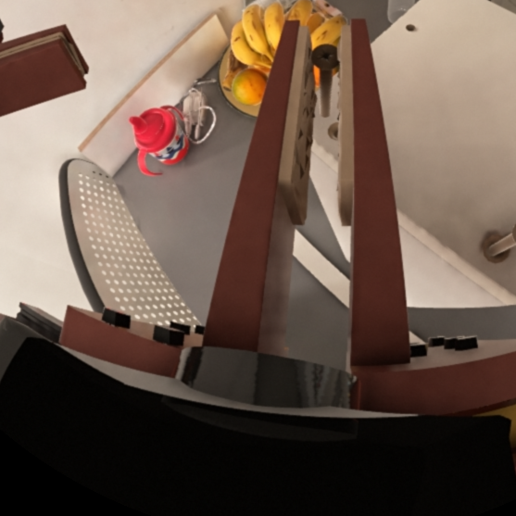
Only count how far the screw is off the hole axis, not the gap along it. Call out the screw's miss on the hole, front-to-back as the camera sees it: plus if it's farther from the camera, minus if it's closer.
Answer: -1.9 mm
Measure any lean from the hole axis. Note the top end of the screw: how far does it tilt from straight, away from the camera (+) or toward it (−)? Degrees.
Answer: -9°
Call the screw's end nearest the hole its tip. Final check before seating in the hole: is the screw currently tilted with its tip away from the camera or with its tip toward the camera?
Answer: It is tilted with its tip 9° away from the camera.
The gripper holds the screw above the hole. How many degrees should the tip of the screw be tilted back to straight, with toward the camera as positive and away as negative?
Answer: +9°
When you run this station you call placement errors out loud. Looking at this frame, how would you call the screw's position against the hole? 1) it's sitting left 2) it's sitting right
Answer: 1
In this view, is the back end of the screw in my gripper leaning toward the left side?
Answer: No
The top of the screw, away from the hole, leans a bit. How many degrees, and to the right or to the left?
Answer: 6° to the right
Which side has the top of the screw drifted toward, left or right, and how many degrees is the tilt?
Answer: Right, 6°
